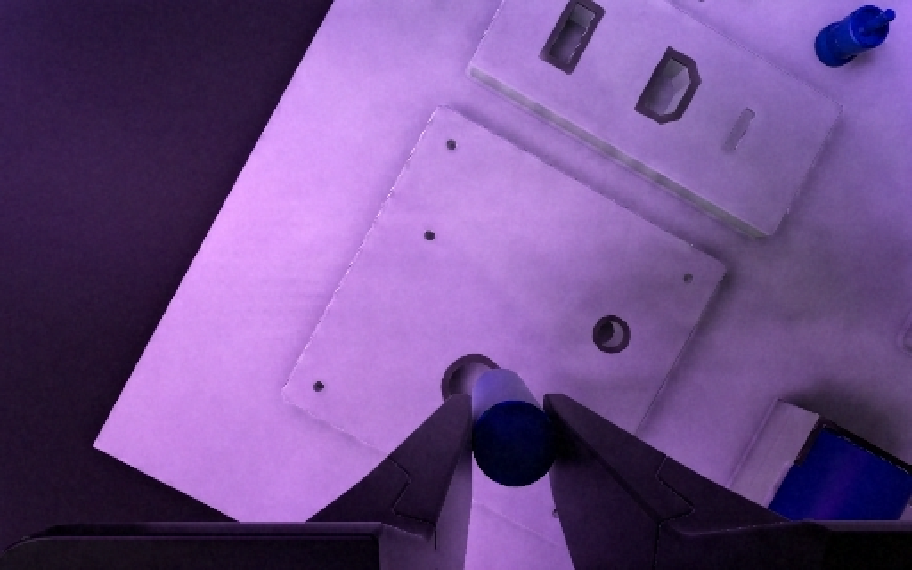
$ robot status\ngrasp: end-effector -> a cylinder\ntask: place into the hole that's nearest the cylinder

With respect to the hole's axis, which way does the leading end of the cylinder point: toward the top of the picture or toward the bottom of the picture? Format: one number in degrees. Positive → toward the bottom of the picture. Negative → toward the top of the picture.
4.9
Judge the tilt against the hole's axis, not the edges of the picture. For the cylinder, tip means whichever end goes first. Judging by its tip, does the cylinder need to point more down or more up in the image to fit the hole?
up
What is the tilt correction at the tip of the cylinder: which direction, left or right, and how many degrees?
Left, 4.2°
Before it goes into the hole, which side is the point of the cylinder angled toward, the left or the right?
It's angled toward the right.
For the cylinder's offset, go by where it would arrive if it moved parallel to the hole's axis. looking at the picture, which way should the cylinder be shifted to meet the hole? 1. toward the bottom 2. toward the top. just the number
1
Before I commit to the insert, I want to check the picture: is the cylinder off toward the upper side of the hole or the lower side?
It's off toward the upper side in the picture.
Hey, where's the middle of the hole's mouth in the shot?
(473,388)
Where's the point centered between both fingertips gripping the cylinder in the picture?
(500,417)
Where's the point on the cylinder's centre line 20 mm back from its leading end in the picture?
(504,410)
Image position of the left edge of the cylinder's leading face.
(472,395)
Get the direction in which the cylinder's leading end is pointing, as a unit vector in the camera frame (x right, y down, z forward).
[0.04, 0.05, 1.00]
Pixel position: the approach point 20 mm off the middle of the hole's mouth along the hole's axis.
(478,404)
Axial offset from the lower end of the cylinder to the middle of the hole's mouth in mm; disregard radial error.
Unclear when looking along the axis: about 12 to 30 mm. A look from the side would settle it.
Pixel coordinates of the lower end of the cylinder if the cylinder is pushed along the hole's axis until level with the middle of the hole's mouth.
(490,377)
